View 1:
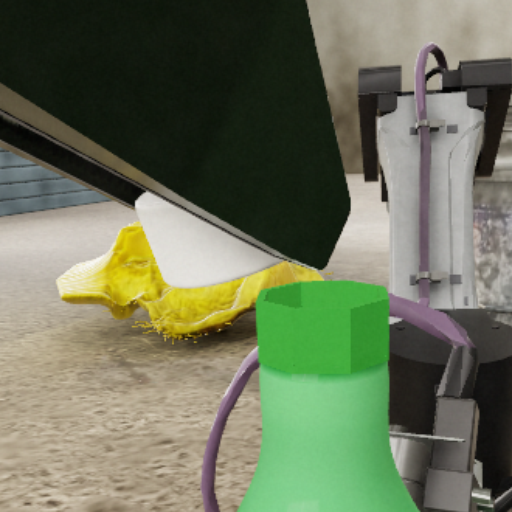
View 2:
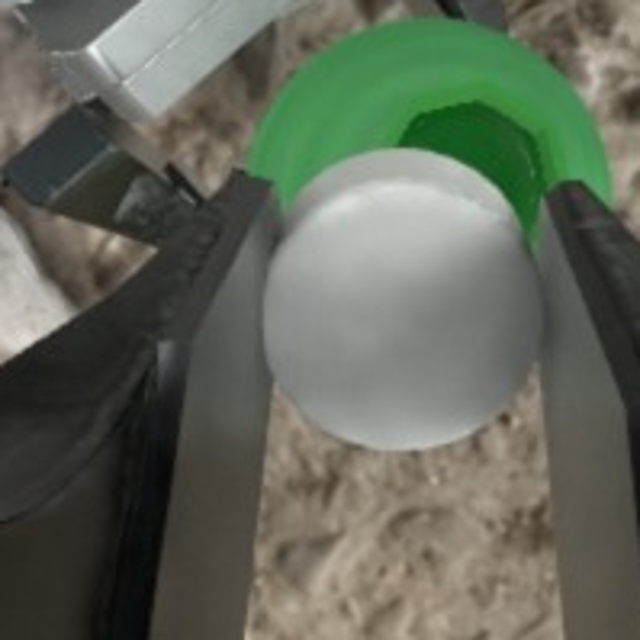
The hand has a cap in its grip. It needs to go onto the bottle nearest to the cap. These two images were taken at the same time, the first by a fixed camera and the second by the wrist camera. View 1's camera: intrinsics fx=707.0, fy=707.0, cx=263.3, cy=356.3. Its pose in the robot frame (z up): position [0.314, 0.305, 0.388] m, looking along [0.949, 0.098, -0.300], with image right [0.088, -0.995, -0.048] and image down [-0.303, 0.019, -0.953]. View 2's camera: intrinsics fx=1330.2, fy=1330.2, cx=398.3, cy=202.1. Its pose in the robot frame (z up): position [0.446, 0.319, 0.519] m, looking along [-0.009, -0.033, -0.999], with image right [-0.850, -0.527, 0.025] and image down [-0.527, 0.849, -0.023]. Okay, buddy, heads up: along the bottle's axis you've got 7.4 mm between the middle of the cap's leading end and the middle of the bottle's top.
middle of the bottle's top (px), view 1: (322, 293)
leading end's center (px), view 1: (243, 253)
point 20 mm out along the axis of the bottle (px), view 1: (319, 178)
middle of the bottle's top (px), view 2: (471, 180)
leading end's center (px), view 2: (399, 274)
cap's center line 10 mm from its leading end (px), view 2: (401, 304)
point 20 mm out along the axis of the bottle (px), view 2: (486, 173)
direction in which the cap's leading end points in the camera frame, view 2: [-0.01, -0.27, 0.96]
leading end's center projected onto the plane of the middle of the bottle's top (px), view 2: (398, 272)
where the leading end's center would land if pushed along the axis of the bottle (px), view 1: (245, 293)

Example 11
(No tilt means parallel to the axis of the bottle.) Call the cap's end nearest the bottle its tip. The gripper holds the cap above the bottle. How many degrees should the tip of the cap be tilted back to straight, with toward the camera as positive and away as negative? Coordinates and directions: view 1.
+7.5°

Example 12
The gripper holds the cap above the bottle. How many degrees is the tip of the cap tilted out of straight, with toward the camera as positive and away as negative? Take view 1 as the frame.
-7.5°

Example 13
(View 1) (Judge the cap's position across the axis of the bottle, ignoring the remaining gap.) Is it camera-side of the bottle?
No.

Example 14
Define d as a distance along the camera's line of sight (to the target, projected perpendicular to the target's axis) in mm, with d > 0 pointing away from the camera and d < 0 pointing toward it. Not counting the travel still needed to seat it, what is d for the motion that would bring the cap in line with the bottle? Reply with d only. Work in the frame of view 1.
-2.7

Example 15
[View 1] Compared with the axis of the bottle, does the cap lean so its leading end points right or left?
right

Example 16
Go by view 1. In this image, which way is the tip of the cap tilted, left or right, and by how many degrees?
Right, 15.0 degrees

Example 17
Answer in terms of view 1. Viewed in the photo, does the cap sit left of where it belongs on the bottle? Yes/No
Yes

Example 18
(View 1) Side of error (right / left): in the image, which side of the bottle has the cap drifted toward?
Left

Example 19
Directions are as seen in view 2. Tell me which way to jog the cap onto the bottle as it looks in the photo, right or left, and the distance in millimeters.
Right, 8.8 millimeters

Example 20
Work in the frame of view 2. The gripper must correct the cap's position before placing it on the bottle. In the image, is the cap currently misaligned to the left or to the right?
To the left
